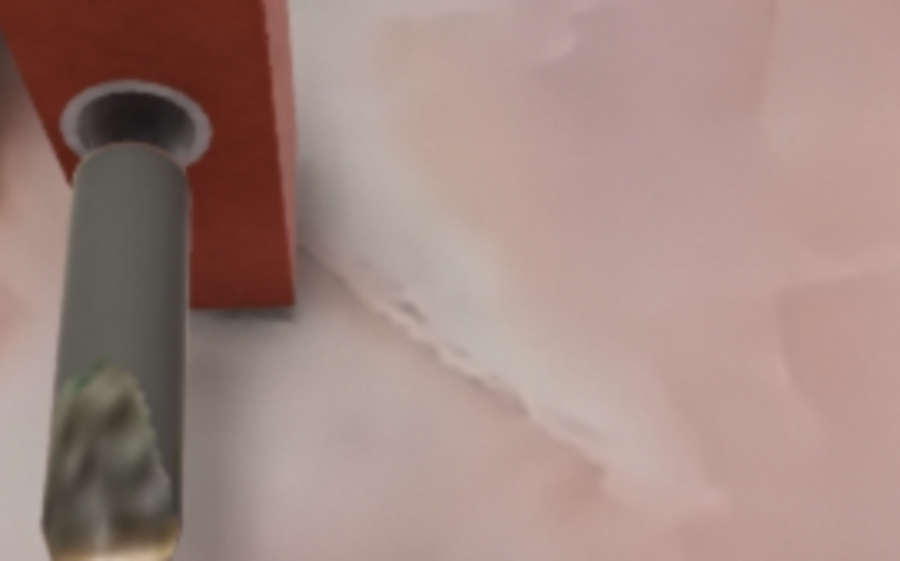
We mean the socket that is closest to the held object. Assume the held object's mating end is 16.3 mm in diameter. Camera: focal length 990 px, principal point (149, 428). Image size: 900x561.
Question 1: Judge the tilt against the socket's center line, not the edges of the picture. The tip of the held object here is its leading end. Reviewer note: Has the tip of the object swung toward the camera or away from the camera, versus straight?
The tip has swung 7° away from the camera.
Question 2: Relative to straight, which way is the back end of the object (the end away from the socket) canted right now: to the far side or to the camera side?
Camera side
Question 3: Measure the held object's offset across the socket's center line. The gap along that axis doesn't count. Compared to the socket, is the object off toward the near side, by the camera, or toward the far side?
Toward the near side, 3.6 mm.
